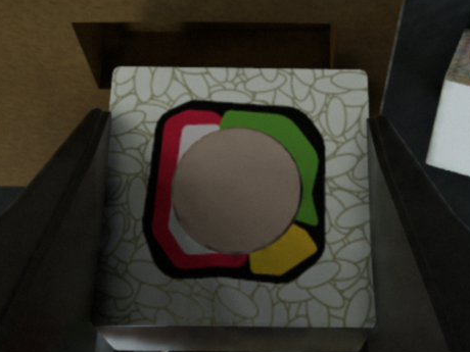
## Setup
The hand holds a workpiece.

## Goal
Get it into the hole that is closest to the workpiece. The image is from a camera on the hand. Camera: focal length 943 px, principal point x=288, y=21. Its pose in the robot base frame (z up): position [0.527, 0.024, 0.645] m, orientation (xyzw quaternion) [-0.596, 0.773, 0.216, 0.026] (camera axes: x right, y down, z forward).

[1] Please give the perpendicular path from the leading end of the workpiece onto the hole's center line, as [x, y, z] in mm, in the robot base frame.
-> [2.8, 3.9, 2.8]
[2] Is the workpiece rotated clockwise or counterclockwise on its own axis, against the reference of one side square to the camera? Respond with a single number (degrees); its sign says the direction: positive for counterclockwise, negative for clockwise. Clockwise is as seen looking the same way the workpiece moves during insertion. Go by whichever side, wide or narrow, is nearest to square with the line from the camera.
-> 2
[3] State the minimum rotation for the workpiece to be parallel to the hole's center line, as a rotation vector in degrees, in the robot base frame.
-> [0, 2, 0]
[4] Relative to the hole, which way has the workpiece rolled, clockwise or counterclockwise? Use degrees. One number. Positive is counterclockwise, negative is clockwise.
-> -1
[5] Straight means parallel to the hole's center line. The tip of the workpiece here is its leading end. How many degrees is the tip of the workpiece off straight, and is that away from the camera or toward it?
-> 2°, toward the camera
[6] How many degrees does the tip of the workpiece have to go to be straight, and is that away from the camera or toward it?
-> 2°, away from the camera
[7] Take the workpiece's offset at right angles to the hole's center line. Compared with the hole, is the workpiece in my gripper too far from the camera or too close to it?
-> It's too far from the camera.
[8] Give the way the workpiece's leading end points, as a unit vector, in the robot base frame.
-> [0.73, -0.01, -0.69]
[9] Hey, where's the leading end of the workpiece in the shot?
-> x=242, y=95
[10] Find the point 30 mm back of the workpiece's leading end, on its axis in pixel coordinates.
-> x=236, y=293
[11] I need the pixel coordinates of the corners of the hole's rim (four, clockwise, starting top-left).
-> x=70, y=21, x=337, y=22, x=330, y=91, x=99, y=90
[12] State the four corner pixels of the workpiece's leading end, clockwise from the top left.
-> x=113, y=65, x=367, y=69, x=354, y=122, x=131, y=119
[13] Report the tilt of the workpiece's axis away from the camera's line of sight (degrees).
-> 67°
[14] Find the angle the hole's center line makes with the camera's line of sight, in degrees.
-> 63°
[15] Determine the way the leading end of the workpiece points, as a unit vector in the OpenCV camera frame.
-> [0.00, -0.89, 0.46]
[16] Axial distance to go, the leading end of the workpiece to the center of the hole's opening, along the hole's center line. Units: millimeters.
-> 5.4 mm
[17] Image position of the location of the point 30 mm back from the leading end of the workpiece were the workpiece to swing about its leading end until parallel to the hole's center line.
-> x=235, y=291
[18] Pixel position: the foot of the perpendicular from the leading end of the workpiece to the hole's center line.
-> x=207, y=90
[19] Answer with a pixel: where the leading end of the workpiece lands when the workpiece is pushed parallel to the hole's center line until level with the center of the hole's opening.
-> x=243, y=64
